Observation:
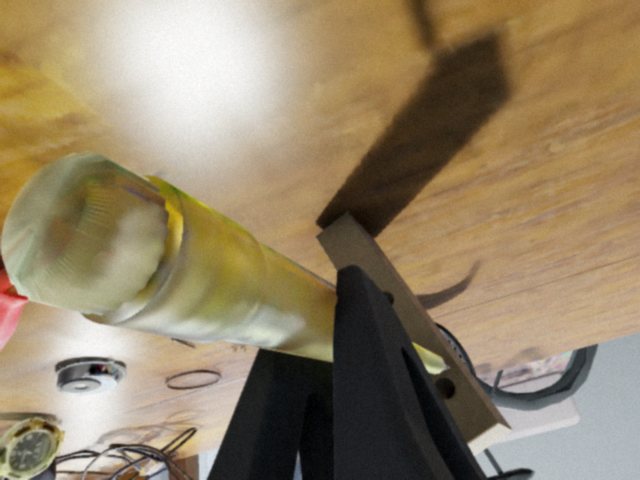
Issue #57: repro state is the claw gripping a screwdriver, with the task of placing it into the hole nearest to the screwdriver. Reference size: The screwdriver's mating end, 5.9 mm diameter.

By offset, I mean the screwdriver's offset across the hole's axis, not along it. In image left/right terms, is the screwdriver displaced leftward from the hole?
No
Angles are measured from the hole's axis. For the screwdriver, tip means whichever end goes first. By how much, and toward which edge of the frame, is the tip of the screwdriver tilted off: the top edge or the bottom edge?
5° toward the top edge
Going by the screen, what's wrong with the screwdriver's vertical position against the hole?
It's high
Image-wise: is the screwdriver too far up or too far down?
Too far up
